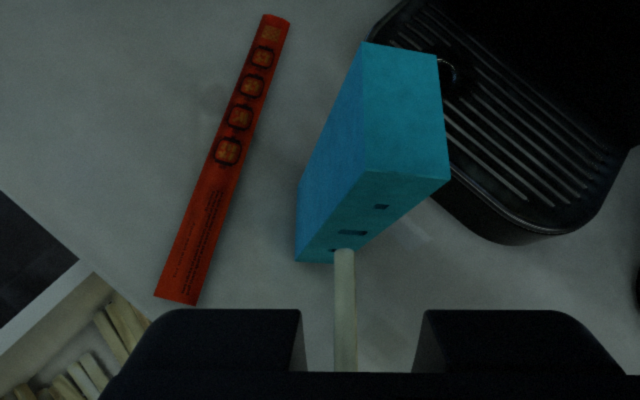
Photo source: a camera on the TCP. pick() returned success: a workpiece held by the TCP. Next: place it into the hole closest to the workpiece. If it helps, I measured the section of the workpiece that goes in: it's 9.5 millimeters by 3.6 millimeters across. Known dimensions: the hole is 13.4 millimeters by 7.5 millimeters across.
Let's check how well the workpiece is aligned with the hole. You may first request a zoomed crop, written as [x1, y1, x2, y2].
[270, 200, 410, 340]
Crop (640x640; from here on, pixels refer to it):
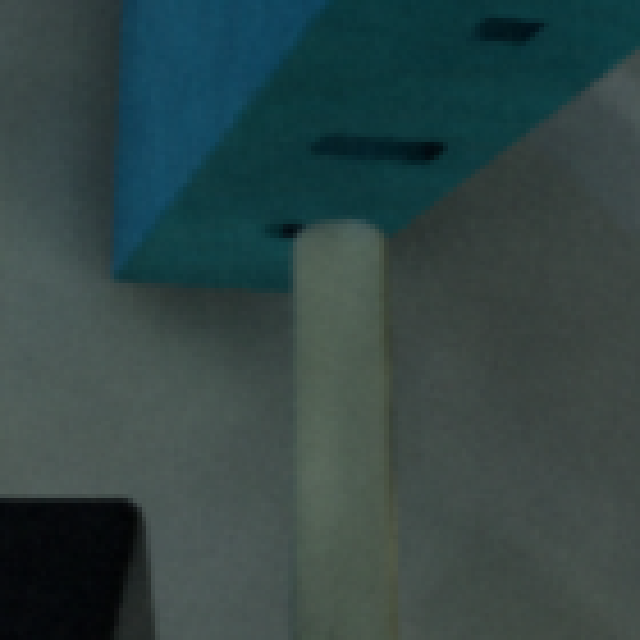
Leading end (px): (340, 223)
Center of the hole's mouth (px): (378, 149)
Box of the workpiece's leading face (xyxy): [293, 217, 386, 229]
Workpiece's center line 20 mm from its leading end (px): (343, 434)
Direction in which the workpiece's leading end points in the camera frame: [0.01, -0.93, 0.37]
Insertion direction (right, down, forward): [0.01, -0.93, 0.37]

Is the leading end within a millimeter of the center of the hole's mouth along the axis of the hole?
No
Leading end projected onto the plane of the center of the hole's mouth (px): (339, 129)

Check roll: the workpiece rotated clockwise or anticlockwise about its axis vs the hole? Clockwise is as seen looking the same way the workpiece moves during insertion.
Anticlockwise

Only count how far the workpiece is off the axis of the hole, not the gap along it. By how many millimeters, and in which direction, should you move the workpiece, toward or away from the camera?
6.8 mm away from the camera

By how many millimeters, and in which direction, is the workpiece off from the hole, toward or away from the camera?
6.8 mm toward the camera

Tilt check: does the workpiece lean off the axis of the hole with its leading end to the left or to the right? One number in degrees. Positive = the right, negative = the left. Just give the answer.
-0.3
